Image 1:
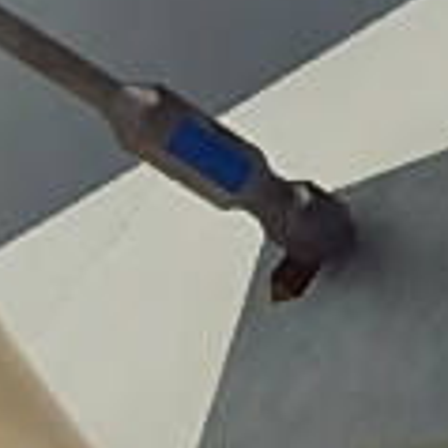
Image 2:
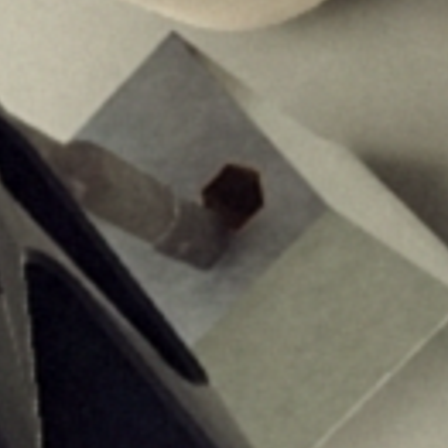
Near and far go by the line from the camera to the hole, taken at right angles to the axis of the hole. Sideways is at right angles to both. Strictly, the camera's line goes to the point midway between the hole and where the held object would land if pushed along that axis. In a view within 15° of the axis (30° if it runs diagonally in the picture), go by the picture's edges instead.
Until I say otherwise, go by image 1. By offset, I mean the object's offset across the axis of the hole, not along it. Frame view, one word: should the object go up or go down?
down
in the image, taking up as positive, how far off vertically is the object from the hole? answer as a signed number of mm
+5 mm
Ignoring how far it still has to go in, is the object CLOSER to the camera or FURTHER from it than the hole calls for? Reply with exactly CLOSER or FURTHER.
CLOSER
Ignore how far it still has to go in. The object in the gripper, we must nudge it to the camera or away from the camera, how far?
Away from the camera, 3 mm.
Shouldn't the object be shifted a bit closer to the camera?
No
